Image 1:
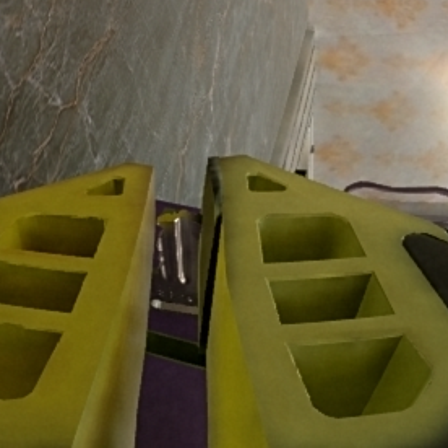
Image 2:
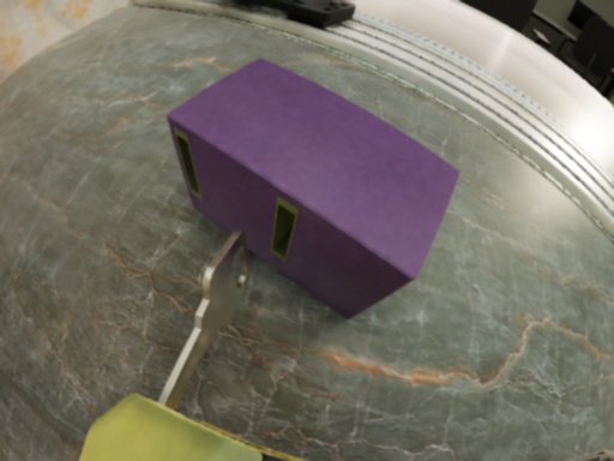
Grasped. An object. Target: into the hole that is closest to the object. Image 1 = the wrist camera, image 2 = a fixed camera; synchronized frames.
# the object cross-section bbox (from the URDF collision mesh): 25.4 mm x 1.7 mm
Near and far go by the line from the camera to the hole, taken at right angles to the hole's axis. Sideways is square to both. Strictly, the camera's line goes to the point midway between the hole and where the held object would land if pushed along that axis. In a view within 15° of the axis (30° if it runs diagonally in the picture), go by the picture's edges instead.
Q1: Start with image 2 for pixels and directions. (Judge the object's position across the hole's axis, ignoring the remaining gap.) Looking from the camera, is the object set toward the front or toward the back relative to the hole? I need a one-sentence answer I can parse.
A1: It is set toward the front.
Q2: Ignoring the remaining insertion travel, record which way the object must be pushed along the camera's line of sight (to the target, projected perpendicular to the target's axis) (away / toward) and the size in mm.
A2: Away, 4.9 mm
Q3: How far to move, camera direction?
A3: 4.9 mm away from the camera.
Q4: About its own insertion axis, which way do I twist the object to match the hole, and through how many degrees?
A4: Clockwise, through 11 degrees.
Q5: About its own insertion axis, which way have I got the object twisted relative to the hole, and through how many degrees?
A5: Counterclockwise, through 11 degrees.
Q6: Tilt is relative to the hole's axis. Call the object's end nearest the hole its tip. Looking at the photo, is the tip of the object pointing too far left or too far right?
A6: It's pointing too far left.
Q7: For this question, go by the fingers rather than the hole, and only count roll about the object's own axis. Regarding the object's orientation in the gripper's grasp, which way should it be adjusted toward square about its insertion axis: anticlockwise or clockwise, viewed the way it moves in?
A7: Anticlockwise
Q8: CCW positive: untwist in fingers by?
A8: +9°
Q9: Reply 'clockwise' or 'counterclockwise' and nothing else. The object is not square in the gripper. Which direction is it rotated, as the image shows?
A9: clockwise
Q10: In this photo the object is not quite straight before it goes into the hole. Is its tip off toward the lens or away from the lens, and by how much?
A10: Away from the lens, 16°
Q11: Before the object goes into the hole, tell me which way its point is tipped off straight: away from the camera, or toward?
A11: Away
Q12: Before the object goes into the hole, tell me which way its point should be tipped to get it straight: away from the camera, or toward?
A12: Toward
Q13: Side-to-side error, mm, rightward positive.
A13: -4.6 mm
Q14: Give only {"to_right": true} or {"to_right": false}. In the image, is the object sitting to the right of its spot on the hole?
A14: {"to_right": false}
